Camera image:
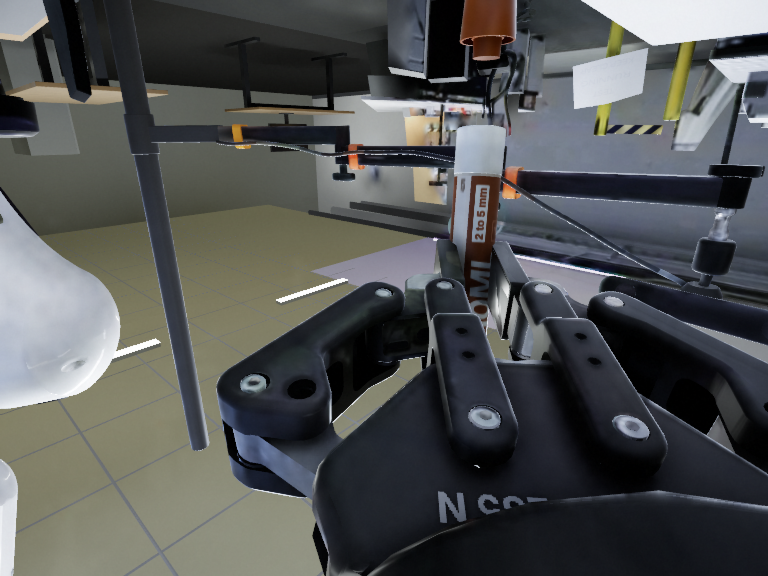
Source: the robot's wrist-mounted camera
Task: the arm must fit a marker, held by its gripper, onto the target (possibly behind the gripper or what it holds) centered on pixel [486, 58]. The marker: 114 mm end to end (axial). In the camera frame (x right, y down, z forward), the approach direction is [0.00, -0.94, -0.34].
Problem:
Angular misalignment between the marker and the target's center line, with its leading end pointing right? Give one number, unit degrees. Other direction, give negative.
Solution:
1
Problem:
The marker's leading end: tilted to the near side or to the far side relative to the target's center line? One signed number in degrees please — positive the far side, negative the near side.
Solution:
10
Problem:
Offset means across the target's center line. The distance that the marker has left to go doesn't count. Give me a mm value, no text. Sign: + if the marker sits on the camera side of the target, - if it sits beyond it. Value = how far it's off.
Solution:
-4
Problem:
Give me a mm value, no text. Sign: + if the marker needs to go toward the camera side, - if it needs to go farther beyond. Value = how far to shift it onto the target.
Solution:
4
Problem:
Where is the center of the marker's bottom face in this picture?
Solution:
(481, 129)
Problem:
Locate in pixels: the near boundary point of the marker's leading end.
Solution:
(481, 124)
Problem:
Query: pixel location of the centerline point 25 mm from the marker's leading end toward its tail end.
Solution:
(475, 198)
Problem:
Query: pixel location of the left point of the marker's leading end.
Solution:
(457, 129)
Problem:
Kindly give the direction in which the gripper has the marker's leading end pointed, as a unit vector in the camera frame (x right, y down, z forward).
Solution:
[0.05, -0.98, -0.18]
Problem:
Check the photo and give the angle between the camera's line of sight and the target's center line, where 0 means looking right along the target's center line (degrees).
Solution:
82°
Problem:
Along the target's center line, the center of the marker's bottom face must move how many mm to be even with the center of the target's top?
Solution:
23 mm
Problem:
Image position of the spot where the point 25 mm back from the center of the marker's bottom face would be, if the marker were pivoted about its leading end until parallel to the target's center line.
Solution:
(476, 197)
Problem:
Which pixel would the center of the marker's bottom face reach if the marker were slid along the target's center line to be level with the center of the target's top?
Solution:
(486, 60)
